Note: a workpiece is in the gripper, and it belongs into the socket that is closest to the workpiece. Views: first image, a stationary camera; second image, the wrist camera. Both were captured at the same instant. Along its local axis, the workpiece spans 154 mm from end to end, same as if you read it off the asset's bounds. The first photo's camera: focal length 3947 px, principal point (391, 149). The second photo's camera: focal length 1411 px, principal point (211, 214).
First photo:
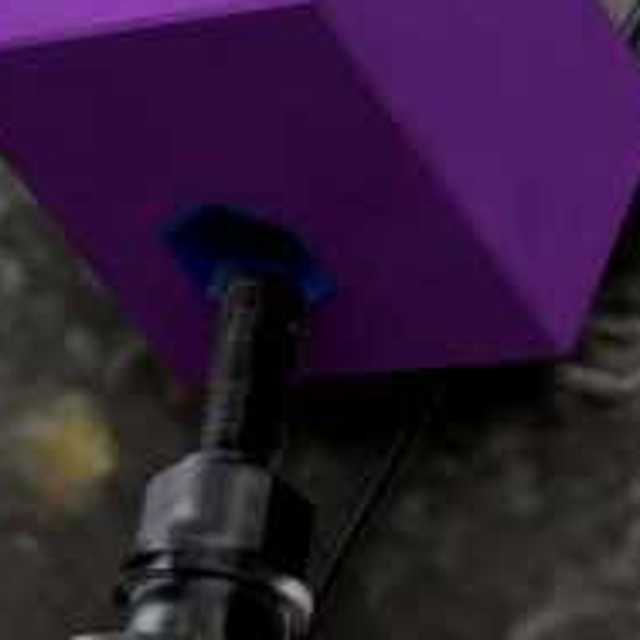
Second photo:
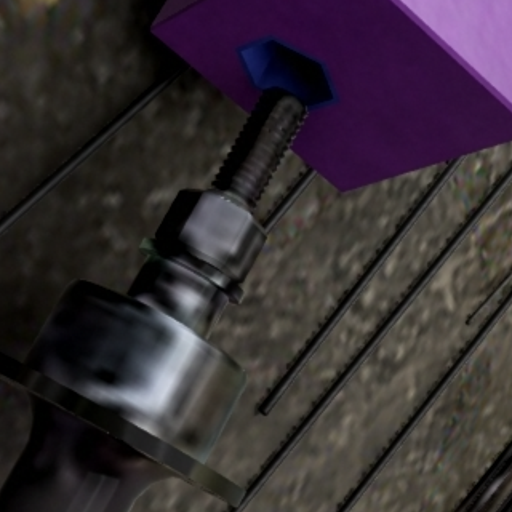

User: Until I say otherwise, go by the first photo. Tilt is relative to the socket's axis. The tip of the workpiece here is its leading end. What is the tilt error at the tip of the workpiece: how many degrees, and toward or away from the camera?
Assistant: 5.6° toward the camera

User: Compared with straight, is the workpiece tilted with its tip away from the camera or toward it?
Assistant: It's tilted with its tip toward the camera.

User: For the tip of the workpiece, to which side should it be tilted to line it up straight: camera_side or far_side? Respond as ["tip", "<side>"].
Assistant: ["tip", "far_side"]

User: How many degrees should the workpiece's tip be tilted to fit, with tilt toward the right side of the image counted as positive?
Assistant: 13.5°

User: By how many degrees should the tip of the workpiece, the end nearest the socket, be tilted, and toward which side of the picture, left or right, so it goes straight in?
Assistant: 13.5° to the right

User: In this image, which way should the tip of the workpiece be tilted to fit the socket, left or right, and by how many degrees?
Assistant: Right, 13.5 degrees

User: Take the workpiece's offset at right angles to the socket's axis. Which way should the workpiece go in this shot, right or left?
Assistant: It should go left.

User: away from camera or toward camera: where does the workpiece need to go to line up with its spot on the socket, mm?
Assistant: away from camera, 0.9 mm

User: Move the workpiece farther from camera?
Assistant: Yes

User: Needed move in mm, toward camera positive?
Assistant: -0.9 mm
